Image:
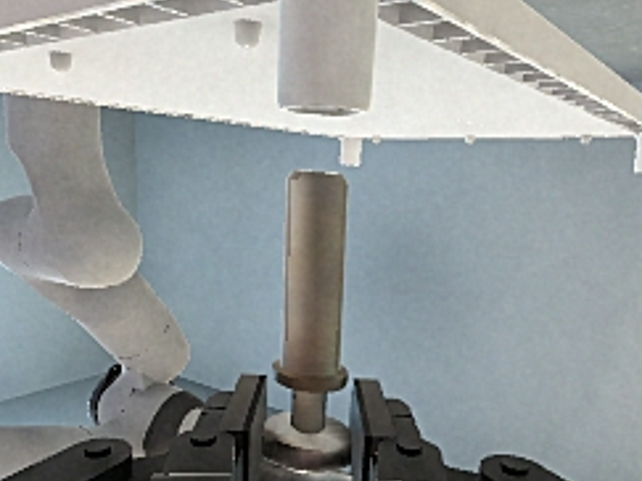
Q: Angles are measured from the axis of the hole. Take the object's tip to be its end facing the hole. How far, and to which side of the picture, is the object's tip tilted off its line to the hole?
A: 2° to the right
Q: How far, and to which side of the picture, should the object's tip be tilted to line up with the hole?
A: 2° to the left
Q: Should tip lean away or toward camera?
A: away
